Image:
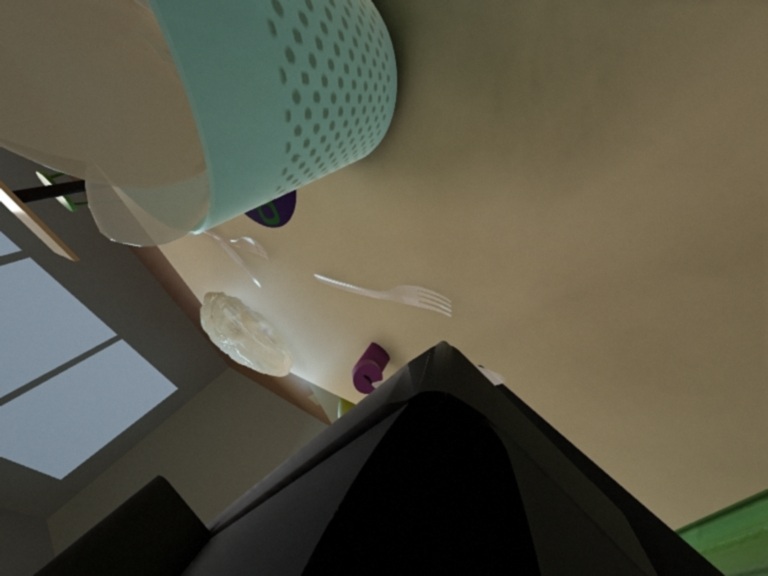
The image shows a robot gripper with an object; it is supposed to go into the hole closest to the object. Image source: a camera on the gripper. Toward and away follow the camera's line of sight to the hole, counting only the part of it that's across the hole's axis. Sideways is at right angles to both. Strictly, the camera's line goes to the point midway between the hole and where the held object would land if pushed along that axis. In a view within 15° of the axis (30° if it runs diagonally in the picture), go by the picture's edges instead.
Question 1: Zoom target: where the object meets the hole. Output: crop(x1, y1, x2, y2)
crop(320, 340, 420, 440)
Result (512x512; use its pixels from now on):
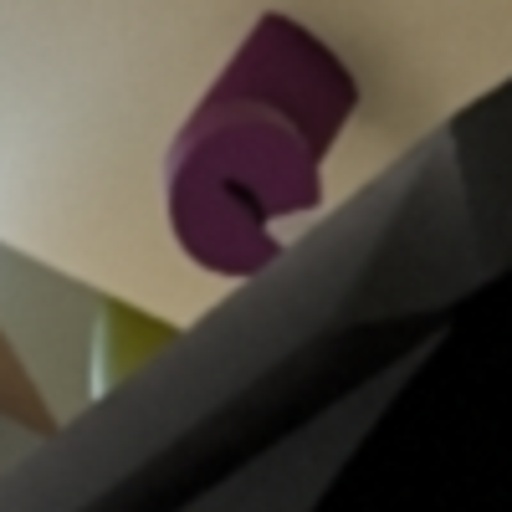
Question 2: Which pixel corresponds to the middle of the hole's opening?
[246, 199]
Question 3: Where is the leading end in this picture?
[282, 244]
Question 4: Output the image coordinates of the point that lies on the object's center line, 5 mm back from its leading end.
[288, 243]
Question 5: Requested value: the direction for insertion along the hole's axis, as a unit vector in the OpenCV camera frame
[-0.21, 0.02, 0.98]
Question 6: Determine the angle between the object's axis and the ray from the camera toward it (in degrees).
12
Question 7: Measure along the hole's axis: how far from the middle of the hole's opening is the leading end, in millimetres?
Can't tell exactly from this far: roughly 13 to 40 mm. A closer look would help.
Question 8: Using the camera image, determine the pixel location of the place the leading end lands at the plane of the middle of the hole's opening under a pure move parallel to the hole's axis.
[262, 198]
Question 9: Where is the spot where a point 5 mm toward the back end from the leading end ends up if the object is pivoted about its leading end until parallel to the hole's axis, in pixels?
[287, 255]
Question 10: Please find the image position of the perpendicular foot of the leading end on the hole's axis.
[265, 245]
